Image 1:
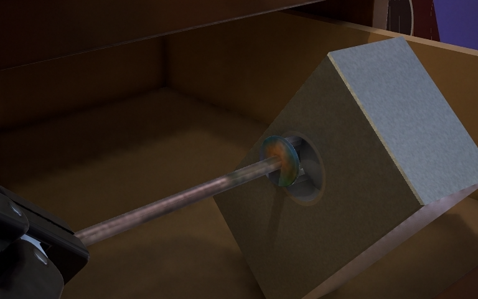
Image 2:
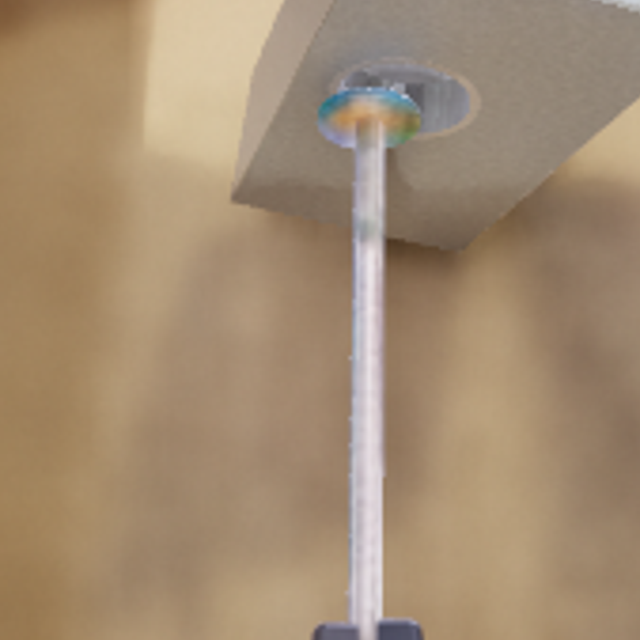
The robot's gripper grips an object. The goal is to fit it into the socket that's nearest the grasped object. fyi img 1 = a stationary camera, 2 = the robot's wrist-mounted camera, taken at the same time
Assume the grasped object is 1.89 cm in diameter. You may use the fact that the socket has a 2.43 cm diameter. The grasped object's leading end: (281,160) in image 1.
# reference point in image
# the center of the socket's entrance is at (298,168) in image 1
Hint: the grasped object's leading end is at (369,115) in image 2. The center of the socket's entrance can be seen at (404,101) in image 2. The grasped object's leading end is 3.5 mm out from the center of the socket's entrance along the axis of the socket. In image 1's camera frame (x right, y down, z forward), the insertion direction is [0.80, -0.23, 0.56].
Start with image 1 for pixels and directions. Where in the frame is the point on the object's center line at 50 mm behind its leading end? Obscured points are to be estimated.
(170,204)
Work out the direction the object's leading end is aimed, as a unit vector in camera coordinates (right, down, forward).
[0.74, -0.27, 0.62]
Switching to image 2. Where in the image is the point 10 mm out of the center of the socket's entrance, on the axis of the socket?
(399,148)
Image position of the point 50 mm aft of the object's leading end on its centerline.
(367,385)
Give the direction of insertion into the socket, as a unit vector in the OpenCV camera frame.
[0.07, -0.89, 0.45]
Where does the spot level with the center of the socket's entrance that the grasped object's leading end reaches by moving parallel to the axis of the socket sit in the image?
(371,98)
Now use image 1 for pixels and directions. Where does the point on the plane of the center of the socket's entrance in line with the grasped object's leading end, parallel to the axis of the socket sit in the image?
(288,158)
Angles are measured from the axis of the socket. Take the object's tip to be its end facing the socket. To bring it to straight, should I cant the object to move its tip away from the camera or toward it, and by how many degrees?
Tip toward the camera, 4°
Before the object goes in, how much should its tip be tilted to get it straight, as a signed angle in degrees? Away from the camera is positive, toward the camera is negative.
-4°
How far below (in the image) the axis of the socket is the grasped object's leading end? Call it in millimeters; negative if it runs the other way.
-5
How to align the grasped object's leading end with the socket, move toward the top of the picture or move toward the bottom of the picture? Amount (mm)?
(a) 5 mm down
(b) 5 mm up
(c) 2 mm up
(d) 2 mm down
a
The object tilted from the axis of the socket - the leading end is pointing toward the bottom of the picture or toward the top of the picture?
Up
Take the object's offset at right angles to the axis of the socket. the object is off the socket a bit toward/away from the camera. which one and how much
away, 4 mm
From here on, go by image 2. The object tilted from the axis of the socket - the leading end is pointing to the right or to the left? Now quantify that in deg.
Left, 5°
